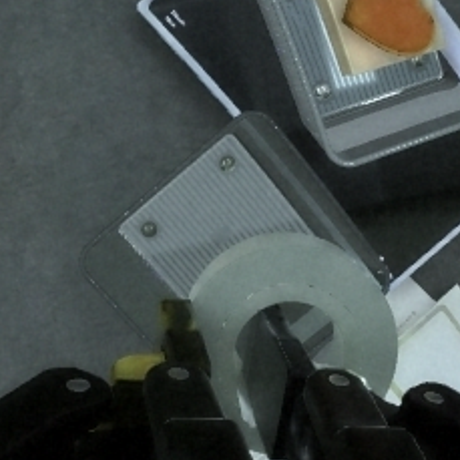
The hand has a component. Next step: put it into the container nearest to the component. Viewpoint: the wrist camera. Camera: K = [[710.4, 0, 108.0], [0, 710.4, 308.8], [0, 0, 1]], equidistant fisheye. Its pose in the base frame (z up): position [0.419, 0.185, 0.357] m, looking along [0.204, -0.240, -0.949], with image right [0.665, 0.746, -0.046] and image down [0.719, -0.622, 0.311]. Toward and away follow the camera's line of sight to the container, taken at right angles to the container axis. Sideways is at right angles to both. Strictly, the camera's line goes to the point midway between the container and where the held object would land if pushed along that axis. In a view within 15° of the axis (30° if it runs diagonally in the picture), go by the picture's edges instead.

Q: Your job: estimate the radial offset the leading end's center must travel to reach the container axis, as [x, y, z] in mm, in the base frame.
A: [11.0, -6.0, 0.0]
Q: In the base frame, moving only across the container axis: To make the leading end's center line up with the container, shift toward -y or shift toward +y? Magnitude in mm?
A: 6 mm -y
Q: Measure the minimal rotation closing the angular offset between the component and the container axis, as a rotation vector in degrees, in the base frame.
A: [-3, 6, 0]
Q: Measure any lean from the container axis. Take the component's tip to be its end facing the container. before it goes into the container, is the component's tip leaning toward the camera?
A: no
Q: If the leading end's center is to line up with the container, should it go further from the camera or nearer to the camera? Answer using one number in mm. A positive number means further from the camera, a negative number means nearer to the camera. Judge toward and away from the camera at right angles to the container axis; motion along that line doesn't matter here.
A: 12
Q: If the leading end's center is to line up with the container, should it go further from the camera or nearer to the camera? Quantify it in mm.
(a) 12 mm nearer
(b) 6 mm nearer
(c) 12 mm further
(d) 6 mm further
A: c
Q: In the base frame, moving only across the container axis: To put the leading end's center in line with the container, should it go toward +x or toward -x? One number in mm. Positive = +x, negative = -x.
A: 11
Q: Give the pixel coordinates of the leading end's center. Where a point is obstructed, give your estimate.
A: (283, 332)
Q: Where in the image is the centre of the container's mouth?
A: (240, 273)
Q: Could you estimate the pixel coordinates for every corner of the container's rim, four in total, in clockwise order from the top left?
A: (75, 261), (256, 107), (393, 285), (221, 420)
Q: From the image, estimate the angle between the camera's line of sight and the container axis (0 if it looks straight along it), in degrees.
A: 17
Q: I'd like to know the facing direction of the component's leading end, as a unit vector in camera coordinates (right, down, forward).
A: [0.15, -0.27, 0.95]
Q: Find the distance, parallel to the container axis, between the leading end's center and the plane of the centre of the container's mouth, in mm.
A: Can't tell exactly from this far: roughly 84 to 114 mm. A closer look would help.
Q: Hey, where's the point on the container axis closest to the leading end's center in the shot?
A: (289, 375)
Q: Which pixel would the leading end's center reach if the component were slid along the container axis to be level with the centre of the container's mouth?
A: (234, 243)
